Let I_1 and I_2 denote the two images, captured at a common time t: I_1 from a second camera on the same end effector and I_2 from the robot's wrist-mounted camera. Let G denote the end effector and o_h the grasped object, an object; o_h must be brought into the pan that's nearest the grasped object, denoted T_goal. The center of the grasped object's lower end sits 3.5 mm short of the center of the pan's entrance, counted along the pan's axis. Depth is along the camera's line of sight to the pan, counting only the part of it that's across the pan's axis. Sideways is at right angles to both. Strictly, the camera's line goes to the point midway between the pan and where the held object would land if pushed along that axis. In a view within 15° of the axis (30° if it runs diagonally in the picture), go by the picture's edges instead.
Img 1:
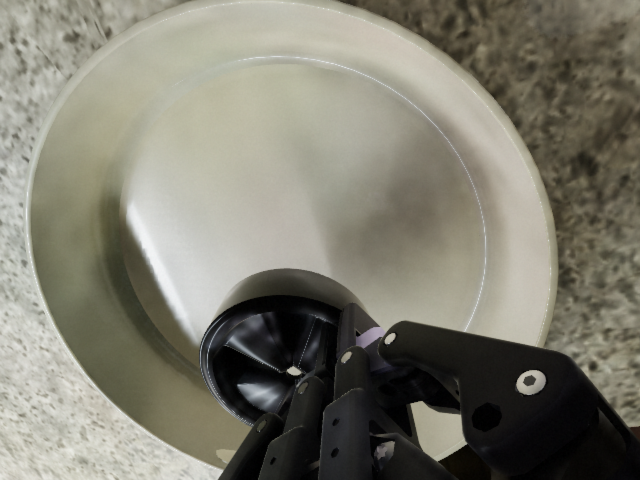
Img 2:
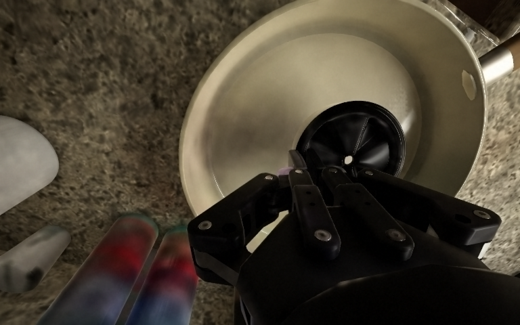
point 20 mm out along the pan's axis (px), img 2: (340, 185)
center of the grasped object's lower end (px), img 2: (338, 152)
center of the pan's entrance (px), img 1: (268, 302)
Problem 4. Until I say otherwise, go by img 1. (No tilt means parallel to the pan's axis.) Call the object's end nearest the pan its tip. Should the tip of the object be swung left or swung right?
It should be swung right.
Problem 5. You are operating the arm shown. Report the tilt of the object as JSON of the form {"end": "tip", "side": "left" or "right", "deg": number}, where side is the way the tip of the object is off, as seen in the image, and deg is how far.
{"end": "tip", "side": "left", "deg": 5}
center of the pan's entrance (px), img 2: (332, 174)
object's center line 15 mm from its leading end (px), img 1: (291, 355)
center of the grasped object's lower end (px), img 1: (295, 337)
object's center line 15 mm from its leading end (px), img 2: (344, 158)
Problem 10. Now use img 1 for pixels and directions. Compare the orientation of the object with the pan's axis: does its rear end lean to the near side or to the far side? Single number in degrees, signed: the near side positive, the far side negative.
0
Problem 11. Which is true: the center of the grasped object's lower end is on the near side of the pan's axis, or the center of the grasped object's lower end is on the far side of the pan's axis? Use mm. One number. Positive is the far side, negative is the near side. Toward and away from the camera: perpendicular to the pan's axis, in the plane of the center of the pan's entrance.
11.3
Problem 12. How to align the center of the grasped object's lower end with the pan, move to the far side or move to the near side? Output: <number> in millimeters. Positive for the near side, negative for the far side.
11.3
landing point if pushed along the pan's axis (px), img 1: (296, 333)
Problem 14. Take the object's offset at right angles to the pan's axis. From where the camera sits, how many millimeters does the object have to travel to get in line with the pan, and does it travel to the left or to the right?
21.1 mm, to the left
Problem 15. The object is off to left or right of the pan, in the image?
Right
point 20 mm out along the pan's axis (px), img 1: (257, 323)
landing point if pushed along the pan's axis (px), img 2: (336, 151)
